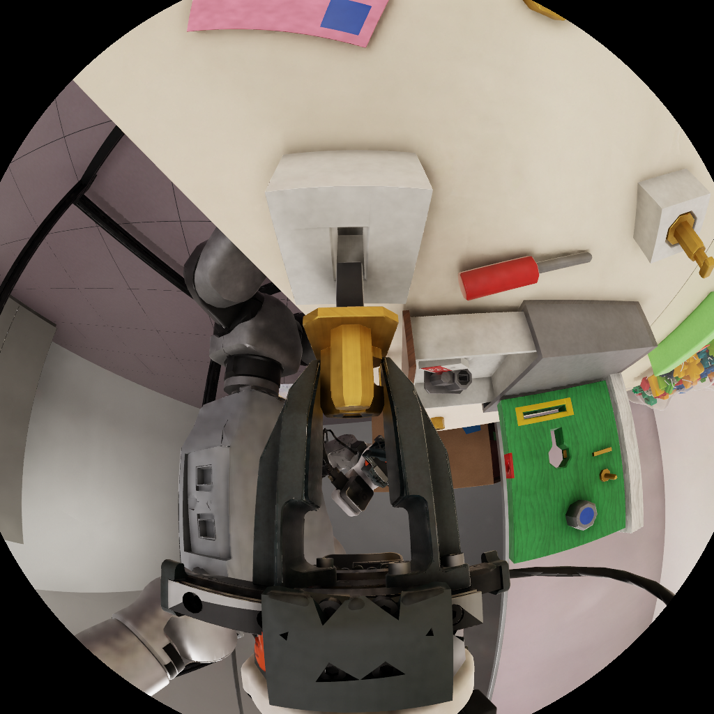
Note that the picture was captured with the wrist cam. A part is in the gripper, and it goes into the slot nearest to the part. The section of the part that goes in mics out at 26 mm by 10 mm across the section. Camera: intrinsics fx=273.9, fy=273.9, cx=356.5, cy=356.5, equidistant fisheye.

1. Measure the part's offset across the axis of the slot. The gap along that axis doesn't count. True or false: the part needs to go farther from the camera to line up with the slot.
False
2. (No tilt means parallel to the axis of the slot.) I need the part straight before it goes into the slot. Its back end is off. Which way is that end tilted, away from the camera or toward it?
Away from the camera.
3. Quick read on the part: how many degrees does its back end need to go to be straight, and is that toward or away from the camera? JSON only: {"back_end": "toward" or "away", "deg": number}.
{"back_end": "toward", "deg": 7}
